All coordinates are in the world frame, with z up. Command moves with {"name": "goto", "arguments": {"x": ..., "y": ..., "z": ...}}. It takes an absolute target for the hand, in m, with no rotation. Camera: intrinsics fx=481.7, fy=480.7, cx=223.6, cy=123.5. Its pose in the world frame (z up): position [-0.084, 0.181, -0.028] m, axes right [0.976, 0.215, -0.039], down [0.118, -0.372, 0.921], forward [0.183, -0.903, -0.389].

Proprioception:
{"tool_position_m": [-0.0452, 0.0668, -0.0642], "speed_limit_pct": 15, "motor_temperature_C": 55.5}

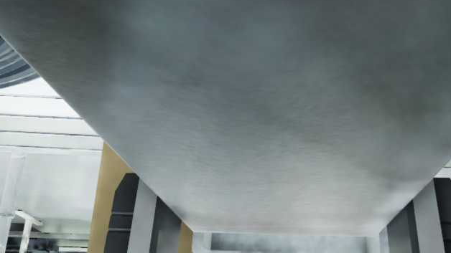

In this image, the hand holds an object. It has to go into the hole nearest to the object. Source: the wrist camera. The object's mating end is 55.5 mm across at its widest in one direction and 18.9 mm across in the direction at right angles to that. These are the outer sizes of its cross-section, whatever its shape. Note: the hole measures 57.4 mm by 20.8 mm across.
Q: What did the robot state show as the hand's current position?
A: [-0.0452, 0.0668, -0.0642]
